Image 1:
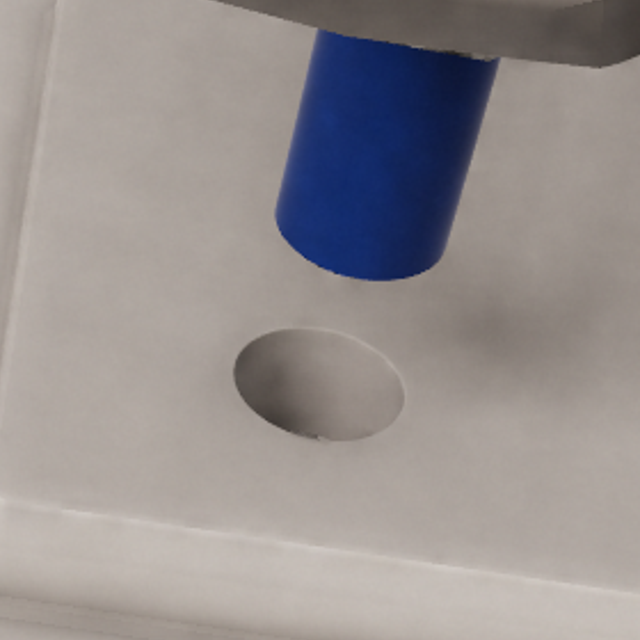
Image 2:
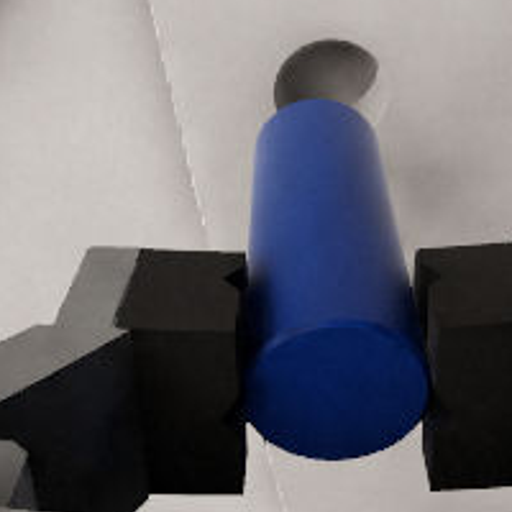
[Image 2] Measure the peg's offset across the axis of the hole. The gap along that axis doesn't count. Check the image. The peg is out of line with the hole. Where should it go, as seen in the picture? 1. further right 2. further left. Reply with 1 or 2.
1
